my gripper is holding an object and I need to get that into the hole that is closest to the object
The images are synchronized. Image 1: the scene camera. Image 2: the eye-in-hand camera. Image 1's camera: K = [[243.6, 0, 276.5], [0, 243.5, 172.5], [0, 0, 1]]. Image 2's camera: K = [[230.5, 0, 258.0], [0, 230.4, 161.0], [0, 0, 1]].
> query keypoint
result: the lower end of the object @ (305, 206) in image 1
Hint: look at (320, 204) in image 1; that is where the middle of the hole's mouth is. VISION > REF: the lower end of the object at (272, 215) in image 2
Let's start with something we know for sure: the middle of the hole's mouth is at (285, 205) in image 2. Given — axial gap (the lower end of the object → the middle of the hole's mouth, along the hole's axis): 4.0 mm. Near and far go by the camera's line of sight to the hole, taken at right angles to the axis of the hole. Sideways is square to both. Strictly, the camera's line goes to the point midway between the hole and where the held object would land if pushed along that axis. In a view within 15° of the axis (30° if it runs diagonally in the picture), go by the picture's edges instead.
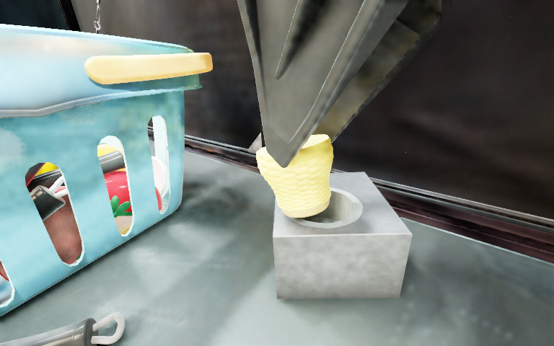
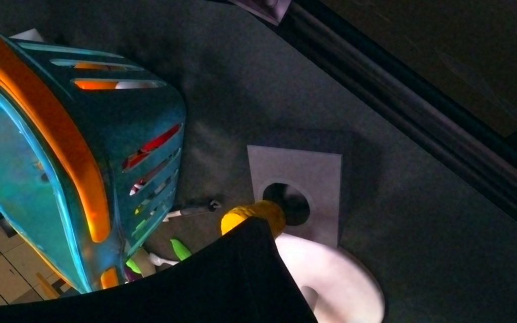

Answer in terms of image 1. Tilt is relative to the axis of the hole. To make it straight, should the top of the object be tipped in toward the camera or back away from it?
It should be tipped 6.2 degrees in toward the camera.
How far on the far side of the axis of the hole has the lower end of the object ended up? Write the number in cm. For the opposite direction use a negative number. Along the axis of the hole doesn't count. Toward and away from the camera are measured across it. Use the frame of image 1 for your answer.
-1.02
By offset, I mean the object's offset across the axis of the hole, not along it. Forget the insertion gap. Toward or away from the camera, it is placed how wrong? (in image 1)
Too much toward the camera
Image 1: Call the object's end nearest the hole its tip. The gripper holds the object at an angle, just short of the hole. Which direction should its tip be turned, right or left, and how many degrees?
Left, 11.3 degrees
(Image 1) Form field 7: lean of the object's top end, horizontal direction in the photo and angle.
Left, 11.3°
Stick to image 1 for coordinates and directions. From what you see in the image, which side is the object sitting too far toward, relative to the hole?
The left
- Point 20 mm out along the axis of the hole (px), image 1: (321, 172)
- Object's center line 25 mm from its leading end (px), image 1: (296, 162)
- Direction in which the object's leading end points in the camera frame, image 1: [0.23, 0.94, 0.26]
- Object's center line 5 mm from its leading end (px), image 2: (268, 218)
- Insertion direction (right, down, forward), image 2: [0.48, -0.43, 0.77]
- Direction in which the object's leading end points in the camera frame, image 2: [0.64, -0.28, 0.71]
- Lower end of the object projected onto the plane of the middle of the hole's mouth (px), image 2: (274, 212)
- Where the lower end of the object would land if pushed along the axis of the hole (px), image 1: (305, 213)
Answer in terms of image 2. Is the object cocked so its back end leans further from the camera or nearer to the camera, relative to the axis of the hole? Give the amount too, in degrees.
Nearer, 0.9°
